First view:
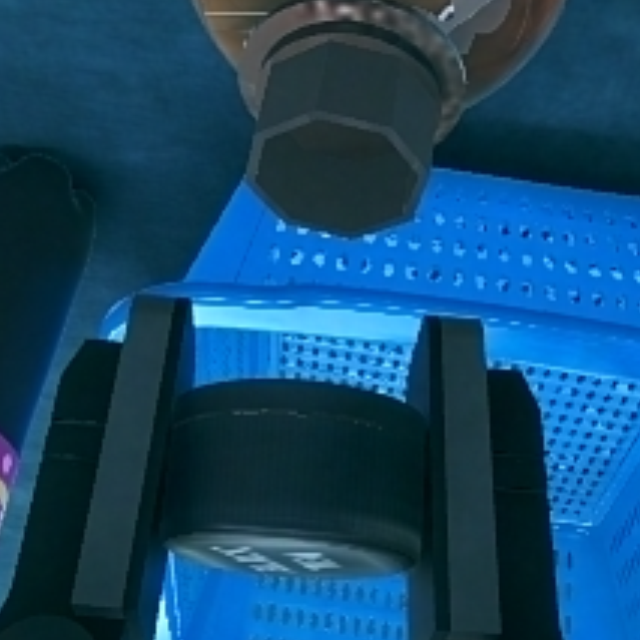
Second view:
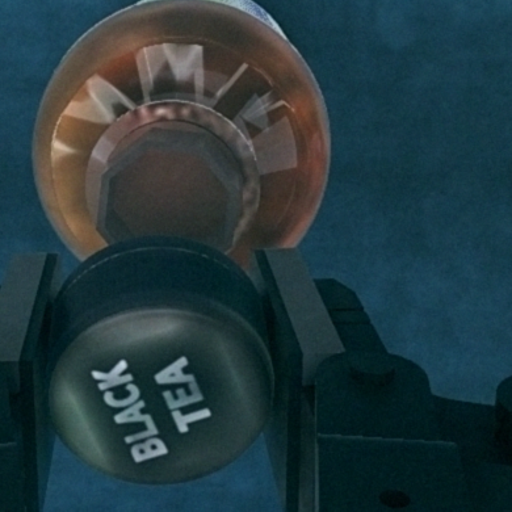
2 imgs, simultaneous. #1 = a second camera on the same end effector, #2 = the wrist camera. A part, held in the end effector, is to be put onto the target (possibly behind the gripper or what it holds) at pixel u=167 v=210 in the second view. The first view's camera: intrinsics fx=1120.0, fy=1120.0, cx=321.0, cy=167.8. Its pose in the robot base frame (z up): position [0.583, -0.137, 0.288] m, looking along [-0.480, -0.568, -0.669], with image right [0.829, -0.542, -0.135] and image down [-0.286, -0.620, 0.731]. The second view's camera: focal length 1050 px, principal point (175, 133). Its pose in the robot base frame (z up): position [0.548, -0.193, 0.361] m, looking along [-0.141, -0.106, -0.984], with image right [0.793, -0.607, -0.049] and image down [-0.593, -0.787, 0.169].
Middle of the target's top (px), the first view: (335, 178)
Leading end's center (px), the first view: (299, 416)
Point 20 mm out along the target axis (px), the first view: (313, 304)
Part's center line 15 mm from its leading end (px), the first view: (289, 548)
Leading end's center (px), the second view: (157, 327)
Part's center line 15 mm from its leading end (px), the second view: (160, 395)
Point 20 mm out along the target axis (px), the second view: (159, 243)
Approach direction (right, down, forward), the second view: [0.05, -0.17, 0.98]
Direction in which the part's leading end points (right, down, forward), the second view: [-0.04, -0.40, 0.91]
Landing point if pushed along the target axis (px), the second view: (169, 265)
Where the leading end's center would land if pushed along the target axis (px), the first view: (331, 224)
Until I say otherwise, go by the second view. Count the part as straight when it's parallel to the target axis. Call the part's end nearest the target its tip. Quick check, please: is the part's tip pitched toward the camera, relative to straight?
Yes
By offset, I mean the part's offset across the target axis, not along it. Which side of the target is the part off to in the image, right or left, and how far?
Right, 2.2 mm
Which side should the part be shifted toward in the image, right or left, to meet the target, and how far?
Left, 2.2 mm
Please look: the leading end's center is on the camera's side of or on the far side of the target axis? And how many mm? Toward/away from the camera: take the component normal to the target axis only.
Far side, 9.2 mm
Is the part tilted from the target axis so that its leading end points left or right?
Left
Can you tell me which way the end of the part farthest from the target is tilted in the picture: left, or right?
Right
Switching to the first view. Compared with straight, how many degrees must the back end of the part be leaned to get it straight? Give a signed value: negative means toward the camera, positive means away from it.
-14°
